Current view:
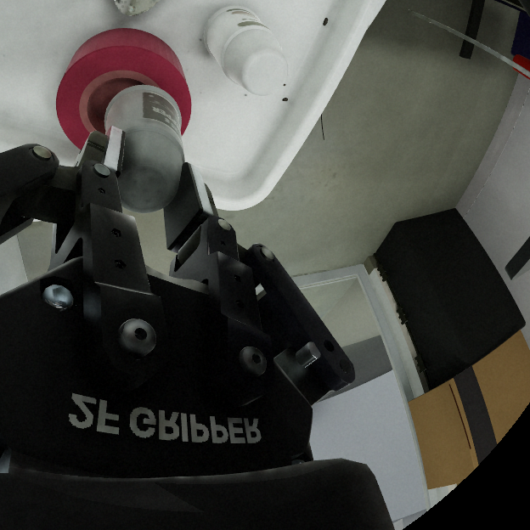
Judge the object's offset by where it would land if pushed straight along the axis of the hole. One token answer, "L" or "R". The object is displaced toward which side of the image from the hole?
R
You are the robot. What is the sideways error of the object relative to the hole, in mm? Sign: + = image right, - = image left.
+12.2 mm
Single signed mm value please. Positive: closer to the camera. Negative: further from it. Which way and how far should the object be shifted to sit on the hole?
-2.9
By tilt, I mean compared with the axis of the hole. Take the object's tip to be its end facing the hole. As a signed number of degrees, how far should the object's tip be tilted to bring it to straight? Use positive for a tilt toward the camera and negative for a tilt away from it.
+10°
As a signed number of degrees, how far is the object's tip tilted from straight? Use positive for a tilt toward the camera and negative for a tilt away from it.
-10°
